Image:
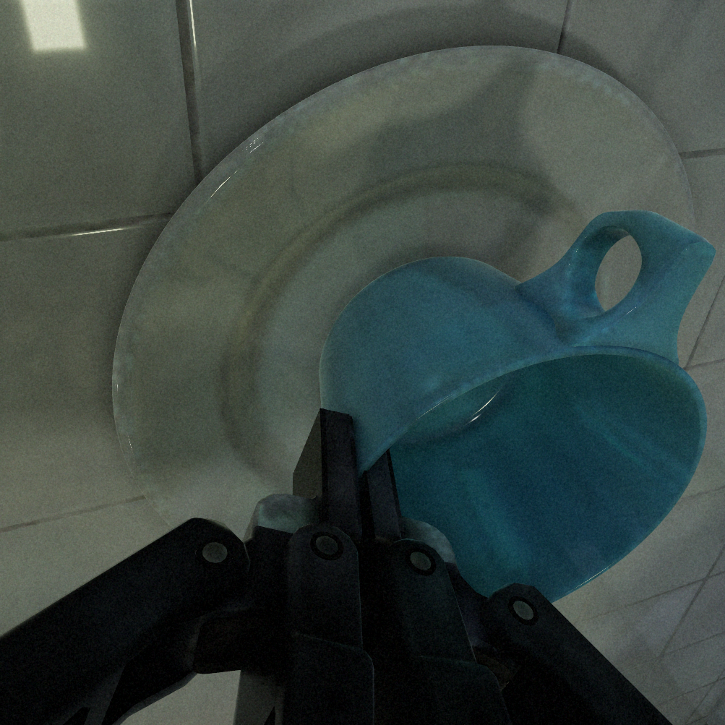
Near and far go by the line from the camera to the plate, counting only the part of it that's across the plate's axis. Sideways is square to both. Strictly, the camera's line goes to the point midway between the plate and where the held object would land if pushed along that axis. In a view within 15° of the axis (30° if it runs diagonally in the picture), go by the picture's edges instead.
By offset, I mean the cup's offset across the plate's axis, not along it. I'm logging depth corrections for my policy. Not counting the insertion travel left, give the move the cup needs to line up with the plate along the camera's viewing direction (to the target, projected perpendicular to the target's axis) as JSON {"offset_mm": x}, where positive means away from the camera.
{"offset_mm": 26}

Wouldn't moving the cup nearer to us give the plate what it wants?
No

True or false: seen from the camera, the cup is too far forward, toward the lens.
True

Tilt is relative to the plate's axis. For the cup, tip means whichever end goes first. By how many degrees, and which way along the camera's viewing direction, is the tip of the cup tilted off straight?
3° away from the camera

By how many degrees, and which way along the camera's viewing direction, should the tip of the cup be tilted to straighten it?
3° toward the camera

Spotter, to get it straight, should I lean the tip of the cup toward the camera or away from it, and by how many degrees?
Toward the camera, 3°

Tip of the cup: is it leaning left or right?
Right.
